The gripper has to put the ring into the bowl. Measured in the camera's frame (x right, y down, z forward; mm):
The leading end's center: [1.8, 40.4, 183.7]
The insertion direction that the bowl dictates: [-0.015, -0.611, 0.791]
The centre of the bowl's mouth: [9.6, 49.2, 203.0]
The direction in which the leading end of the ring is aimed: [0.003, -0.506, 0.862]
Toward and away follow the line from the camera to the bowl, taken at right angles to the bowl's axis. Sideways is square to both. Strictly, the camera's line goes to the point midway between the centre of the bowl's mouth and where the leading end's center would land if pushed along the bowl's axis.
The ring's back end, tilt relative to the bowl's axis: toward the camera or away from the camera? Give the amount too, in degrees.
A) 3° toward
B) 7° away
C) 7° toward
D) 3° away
C

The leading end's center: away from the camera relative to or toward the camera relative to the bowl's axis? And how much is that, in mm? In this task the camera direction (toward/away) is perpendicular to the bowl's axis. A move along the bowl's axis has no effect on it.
Toward, 19.1 mm

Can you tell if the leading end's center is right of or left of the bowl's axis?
Left

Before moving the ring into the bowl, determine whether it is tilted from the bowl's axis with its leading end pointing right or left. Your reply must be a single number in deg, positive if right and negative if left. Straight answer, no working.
+1
